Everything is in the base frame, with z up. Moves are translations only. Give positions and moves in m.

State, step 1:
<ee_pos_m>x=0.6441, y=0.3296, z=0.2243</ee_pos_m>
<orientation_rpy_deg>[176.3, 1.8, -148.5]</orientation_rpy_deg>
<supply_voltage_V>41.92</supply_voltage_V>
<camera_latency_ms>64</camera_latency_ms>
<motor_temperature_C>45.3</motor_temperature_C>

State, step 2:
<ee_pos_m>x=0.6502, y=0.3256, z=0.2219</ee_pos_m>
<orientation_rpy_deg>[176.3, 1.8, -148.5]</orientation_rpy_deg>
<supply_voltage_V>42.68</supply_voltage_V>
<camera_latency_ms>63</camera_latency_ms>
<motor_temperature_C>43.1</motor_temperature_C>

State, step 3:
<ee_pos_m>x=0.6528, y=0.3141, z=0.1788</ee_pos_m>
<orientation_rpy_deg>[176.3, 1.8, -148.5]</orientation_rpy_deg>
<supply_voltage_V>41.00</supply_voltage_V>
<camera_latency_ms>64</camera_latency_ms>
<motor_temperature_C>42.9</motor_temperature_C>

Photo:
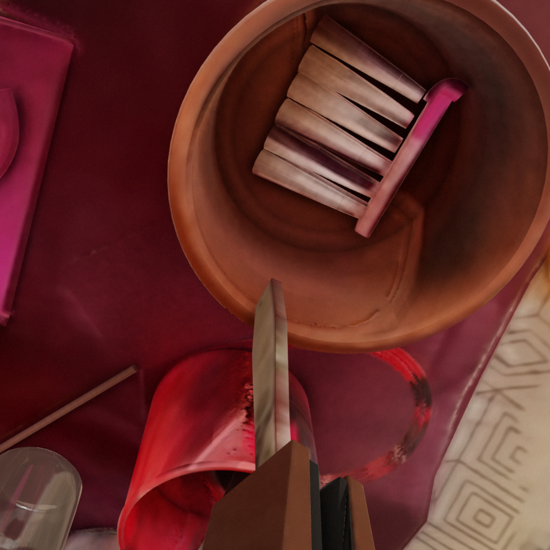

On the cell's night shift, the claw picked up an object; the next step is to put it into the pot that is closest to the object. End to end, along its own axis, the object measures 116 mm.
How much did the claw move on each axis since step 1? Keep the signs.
x=0.0087, y=-0.0155, z=-0.0455
